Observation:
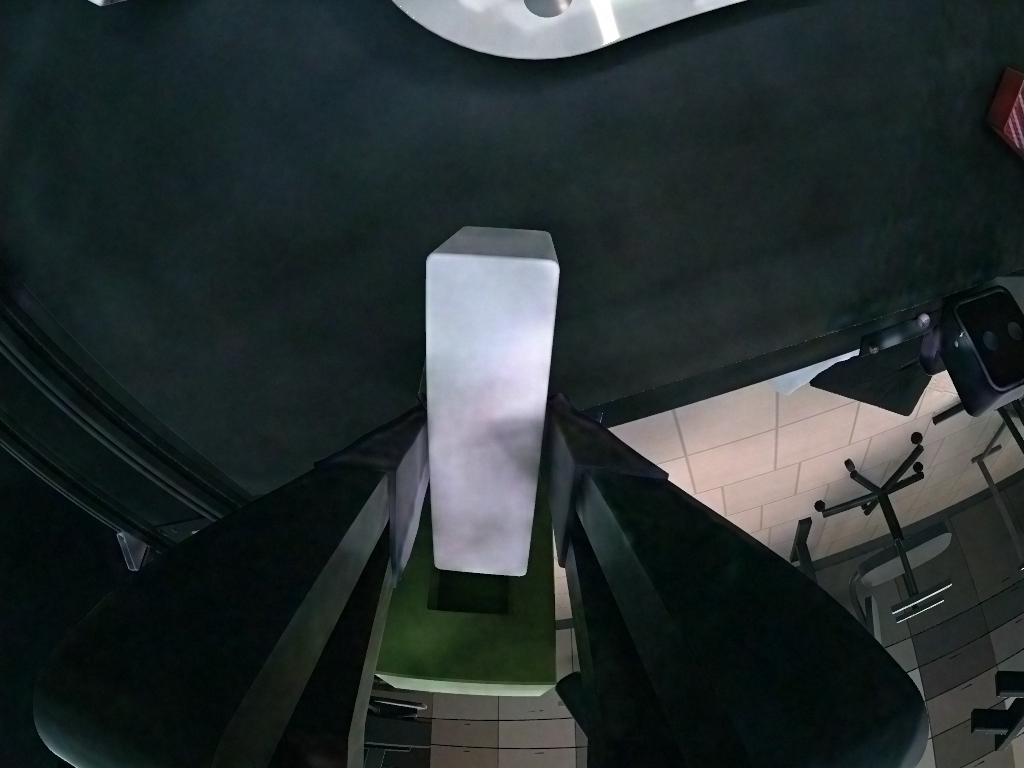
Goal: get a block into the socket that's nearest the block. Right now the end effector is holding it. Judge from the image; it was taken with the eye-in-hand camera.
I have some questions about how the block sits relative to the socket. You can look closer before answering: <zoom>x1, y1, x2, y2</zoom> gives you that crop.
<zoom>130, 130, 650, 650</zoom>
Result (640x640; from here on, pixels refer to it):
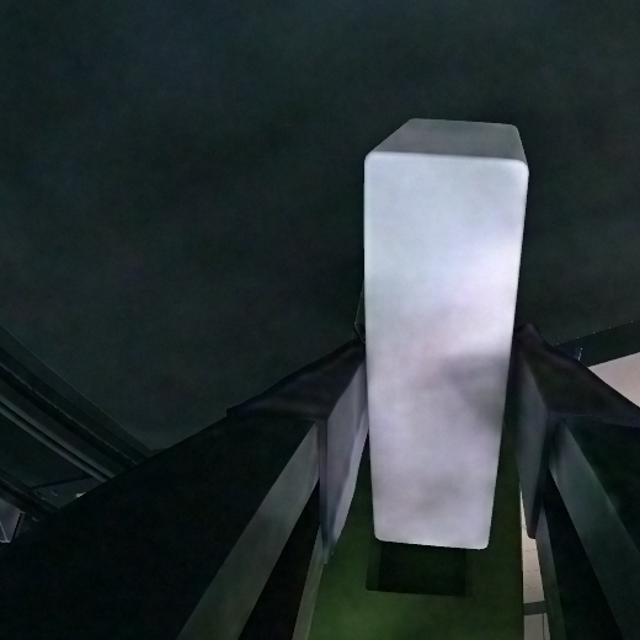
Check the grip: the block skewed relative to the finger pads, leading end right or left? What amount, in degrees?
1° right
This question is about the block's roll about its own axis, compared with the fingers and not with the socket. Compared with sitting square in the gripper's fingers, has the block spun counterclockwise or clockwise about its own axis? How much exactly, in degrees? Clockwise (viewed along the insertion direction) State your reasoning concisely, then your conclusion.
Across its leading end, its midline runs from (389, 475) to (489, 484)
Square in the fingers, that would run from (389, 478) to (489, 482)
So it's rolled about 4° clockwise
Final answer: 4° clockwise
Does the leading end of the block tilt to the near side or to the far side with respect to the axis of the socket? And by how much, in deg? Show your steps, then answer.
Leading end at (439, 480)
50 mm back along its center line: (449, 247)
If it were straight, that would be at (448, 315)
The difference has a component of 83.9 px to the far side
At about 4.64 px/mm, that's 83.9 / 4.64 = 18.1 mm
Its tail end leans asin(18.1 / 50) = 21° that way, so its leading end points to the near side
Final answer: 21° to the near side
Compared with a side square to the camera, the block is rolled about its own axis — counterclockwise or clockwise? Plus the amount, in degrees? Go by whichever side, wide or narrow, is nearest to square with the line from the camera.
3° clockwise
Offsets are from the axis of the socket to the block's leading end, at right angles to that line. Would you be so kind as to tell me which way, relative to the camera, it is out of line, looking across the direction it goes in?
Away from the camera
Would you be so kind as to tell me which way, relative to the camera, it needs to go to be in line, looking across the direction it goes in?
Toward the camera
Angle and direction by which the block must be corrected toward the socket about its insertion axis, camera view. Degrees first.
3° counterclockwise
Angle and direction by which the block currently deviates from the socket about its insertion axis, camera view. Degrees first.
3° clockwise
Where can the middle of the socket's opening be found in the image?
(423, 511)
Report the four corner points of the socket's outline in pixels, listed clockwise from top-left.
(382, 434), (474, 439), (472, 596), (365, 590)
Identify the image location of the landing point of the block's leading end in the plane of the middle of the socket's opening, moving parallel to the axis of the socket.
(438, 497)
